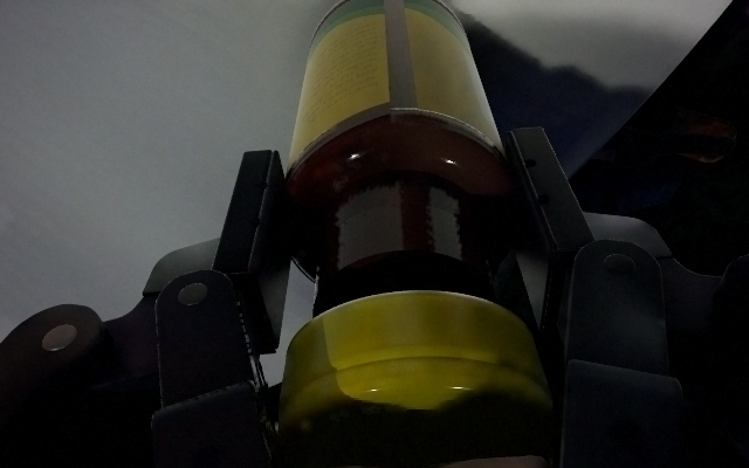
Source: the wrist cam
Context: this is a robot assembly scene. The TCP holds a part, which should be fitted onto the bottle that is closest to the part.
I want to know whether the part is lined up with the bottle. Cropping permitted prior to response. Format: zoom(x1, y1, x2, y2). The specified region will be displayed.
zoom(200, 38, 630, 468)
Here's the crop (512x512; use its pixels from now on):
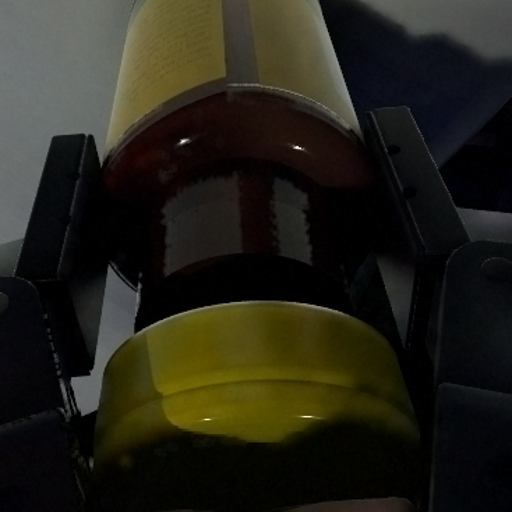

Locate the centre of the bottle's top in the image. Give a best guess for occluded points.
(244, 333)

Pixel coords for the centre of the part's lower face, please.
(249, 387)

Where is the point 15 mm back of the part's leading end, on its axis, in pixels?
(258, 499)

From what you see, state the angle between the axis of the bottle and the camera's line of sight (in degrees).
50°

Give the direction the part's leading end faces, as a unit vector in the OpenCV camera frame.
[-0.03, -0.75, 0.67]

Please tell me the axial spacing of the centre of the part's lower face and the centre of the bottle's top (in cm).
1.00 cm

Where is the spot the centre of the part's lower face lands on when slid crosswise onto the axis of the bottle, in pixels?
(248, 390)

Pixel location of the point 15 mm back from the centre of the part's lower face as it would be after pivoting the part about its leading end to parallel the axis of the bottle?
(257, 492)

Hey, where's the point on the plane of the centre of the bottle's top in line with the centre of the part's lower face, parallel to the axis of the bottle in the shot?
(246, 330)

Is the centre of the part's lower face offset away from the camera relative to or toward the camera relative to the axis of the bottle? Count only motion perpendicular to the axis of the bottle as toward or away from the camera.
Toward

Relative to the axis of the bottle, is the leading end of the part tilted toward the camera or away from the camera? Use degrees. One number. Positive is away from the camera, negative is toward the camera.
-7

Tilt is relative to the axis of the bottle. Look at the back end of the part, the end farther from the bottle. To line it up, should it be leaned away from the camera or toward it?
Toward it

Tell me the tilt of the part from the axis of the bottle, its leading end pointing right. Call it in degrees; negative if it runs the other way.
0
